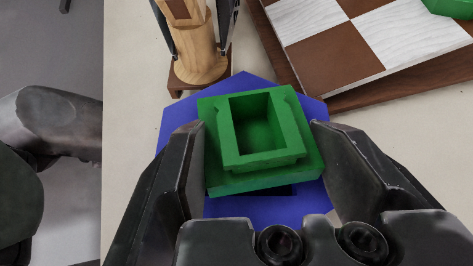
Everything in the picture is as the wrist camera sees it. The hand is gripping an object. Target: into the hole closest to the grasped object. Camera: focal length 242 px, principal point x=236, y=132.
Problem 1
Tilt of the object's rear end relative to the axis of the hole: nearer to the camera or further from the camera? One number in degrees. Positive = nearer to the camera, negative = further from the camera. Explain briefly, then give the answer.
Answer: Leading end at x=253, y=142
10 mm back along its center line: x=254, y=130
If it were straight, that would be at x=253, y=131
The difference has a component of 1.6 px further from the camera
At about 2.08 px/mm, that's 1.6 / 2.08 = 0.8 mm
Its rear end leans asin(0.8 / 10) = 5° that way, so its leading end points nearer to the camera
Final answer: -5
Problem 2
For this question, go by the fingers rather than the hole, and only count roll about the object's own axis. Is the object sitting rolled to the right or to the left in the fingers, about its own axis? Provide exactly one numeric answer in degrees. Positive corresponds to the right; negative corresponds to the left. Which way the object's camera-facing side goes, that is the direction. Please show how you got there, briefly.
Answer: Across its leading end, its midline runs from x=204, y=150 to x=301, y=134
Square in the fingers, that would run from x=204, y=144 to x=302, y=139
So it's rolled about 8° to the right
Final answer: +8
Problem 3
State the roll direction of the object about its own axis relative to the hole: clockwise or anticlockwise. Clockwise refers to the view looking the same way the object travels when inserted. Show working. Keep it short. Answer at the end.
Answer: Across its leading end, its midline runs from x=204, y=150 to x=301, y=134
Matched to the hole, that would run from x=204, y=142 to x=303, y=141
So it's rolled about 10° anticlockwise
Final answer: Anticlockwise
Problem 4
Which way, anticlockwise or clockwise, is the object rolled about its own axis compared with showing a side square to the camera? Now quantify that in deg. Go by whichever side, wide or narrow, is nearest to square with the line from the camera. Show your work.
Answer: Across its leading end, its midline runs from x=204, y=150 to x=301, y=134
Square to the camera, that would run from x=205, y=140 to x=303, y=144
So it's rolled about 14° anticlockwise
Final answer: Anticlockwise, 14°
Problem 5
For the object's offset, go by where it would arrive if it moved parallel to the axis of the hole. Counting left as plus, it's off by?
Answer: -4.7 mm
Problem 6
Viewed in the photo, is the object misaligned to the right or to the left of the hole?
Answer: Right
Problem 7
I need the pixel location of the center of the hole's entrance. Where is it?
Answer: x=243, y=148
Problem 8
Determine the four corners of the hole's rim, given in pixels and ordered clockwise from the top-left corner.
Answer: x=200, y=109, x=287, y=107, x=297, y=195, x=192, y=196
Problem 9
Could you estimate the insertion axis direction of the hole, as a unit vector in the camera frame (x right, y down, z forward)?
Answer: [0.06, 0.47, 0.88]
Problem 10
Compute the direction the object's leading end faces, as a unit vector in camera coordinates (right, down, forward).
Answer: [0.04, 0.54, 0.84]
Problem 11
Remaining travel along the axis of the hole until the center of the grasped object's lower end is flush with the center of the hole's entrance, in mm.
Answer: 6.5 mm
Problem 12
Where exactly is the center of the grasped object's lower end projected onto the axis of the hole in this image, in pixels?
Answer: x=243, y=142
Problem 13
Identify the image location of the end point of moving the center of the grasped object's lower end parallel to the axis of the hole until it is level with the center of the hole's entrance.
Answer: x=253, y=148
